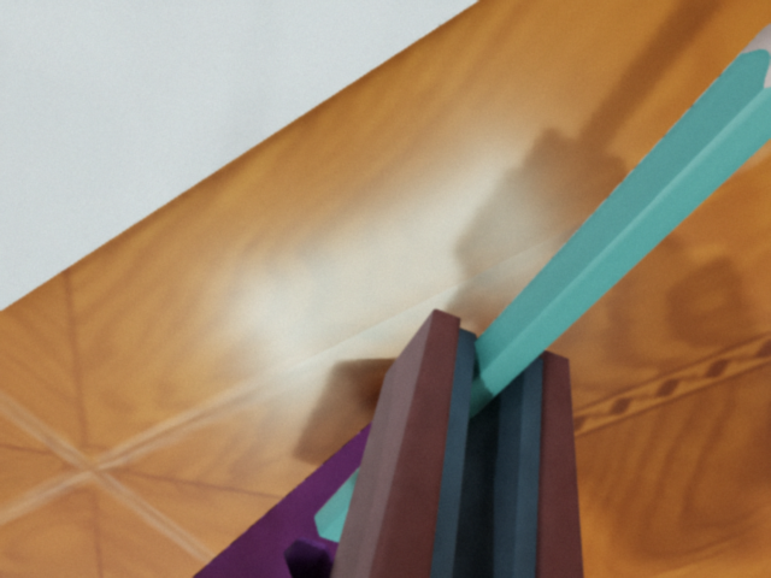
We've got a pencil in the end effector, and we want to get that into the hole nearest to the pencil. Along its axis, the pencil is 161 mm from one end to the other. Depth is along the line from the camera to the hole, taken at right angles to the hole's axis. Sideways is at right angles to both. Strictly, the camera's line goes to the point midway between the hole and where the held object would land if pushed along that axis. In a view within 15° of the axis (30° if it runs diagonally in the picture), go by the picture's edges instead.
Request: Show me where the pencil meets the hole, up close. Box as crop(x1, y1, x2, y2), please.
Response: crop(230, 448, 360, 578)
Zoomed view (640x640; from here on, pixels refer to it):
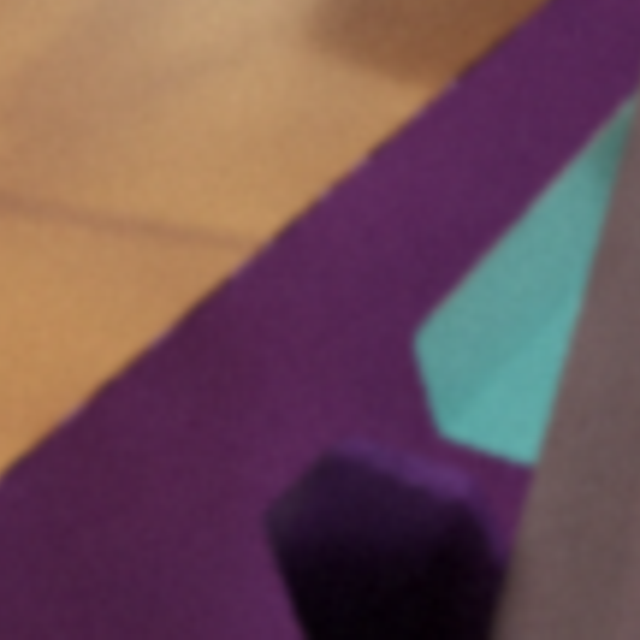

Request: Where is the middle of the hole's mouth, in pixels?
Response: [394, 558]

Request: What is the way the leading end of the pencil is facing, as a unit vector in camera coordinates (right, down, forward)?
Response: [-0.36, 0.53, 0.77]

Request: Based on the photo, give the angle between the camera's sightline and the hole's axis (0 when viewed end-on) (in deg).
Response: 35

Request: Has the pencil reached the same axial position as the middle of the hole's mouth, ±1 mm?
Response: no

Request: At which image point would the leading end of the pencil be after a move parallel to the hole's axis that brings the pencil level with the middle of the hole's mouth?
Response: [371, 602]

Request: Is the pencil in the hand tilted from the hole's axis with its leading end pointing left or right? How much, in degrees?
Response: 7 degrees left

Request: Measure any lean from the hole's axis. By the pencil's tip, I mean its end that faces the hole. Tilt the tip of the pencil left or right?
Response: Right

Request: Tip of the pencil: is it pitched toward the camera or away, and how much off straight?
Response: Away, 13°

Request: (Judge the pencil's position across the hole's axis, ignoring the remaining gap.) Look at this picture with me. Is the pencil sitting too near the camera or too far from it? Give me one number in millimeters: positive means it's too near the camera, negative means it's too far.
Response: +2.8 mm
